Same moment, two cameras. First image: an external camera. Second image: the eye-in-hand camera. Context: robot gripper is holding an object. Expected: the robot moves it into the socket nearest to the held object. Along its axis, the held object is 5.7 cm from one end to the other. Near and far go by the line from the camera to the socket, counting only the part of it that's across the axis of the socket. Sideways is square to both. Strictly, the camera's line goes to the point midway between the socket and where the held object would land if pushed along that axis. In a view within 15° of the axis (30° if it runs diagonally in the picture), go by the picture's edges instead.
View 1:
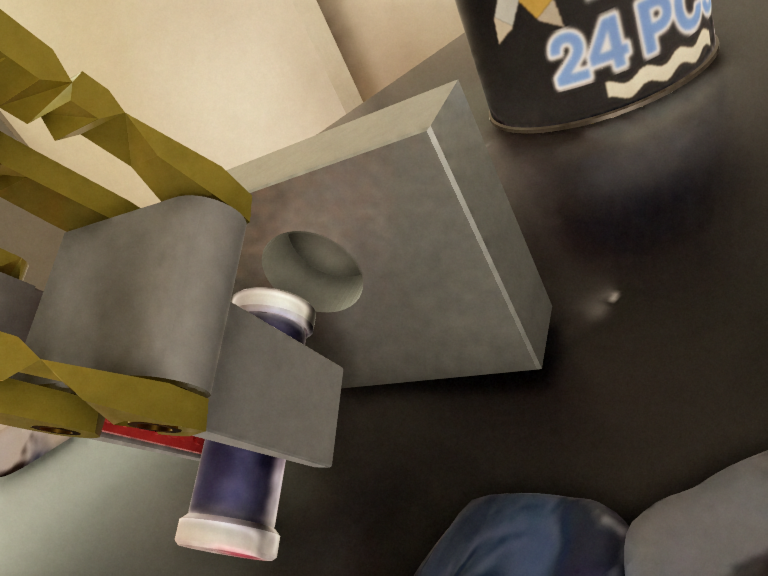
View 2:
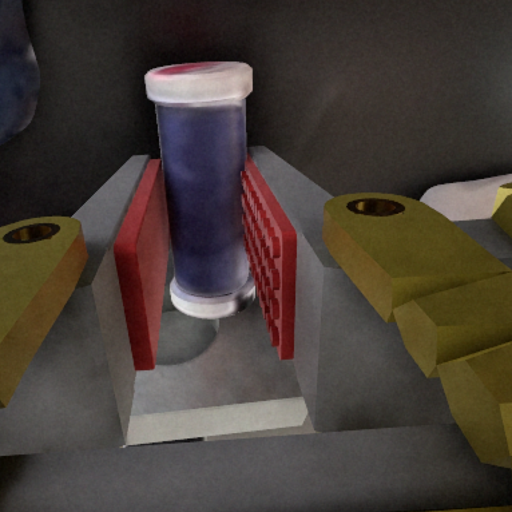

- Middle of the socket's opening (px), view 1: [311, 273]
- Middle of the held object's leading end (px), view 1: [273, 306]
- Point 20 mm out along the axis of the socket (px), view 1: [274, 329]
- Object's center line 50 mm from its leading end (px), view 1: [217, 511]
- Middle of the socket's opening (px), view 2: [169, 322]
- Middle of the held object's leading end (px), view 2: [213, 296]
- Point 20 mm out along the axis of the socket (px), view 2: [160, 282]
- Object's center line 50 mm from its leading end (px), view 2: [201, 108]
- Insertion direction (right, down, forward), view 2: [0.04, 0.60, 0.80]
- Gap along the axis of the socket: 4.4 mm
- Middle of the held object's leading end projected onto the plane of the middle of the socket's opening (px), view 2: [213, 304]
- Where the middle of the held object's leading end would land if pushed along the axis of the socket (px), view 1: [281, 295]
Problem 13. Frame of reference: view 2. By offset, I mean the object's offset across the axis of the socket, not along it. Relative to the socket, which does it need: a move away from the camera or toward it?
toward
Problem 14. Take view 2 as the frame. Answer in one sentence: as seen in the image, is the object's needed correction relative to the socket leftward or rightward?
Its needed correction is leftward.
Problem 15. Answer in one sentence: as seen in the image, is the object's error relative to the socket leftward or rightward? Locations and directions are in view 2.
Its error is rightward.
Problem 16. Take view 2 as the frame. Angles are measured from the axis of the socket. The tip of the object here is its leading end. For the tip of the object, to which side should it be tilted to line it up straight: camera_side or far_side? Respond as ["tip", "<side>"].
["tip", "far_side"]
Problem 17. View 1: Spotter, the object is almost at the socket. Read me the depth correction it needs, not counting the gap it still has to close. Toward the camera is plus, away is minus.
+13.1 mm
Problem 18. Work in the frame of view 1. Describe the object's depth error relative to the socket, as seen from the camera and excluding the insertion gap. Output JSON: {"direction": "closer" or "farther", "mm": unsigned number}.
{"direction": "farther", "mm": 13.1}
